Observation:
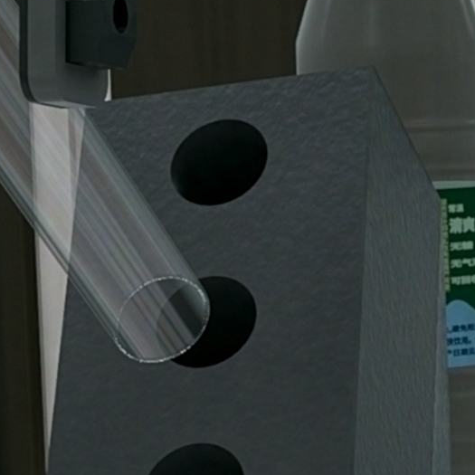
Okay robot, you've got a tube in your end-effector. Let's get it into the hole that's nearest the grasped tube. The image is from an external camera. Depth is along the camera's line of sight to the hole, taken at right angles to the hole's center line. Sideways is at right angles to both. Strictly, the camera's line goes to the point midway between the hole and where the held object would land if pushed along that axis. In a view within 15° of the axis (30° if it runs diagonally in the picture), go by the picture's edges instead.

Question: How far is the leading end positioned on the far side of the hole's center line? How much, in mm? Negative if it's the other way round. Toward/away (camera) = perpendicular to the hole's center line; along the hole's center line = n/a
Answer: -3

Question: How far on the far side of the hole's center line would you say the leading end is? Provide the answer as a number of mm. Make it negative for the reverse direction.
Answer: -3

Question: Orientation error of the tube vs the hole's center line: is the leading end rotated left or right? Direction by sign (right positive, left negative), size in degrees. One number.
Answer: 0

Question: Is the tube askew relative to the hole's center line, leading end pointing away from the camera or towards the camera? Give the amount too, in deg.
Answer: towards, 1°

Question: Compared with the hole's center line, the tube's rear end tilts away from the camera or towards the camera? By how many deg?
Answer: away, 1°
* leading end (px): (161, 318)
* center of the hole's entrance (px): (206, 321)
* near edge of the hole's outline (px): (230, 357)
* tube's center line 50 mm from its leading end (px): (64, 176)
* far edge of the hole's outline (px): (182, 286)
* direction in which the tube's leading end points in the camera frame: [0.29, 0.54, 0.79]
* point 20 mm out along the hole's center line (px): (172, 269)
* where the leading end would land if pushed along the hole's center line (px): (184, 352)
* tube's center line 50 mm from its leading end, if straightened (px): (68, 179)
